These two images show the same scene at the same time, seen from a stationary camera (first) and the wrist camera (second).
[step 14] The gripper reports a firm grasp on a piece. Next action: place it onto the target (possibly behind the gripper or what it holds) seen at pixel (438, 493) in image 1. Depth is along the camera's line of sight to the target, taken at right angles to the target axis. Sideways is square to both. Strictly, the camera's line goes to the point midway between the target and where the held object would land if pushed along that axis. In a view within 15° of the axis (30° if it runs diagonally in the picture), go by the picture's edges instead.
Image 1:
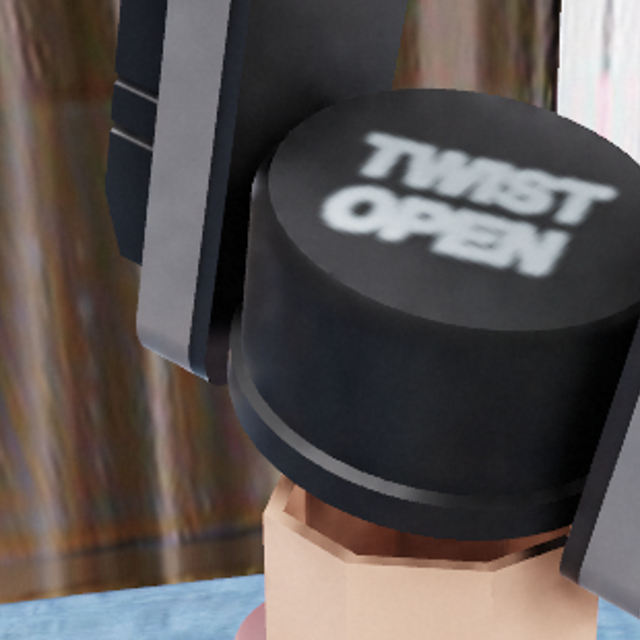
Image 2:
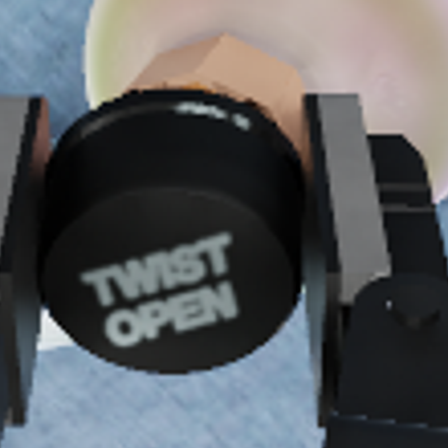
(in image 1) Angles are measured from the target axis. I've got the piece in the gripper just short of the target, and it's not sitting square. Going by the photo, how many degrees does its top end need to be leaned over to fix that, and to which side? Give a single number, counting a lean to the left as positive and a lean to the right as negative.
8.0°
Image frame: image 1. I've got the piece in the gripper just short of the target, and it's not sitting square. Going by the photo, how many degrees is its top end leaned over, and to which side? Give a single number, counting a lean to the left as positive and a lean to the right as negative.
-8.0°
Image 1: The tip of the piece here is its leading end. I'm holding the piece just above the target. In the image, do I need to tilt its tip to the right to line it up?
Yes
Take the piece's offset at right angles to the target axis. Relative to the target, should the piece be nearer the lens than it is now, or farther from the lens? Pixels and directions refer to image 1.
Nearer
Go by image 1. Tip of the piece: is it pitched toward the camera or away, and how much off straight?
Away, 19.1°
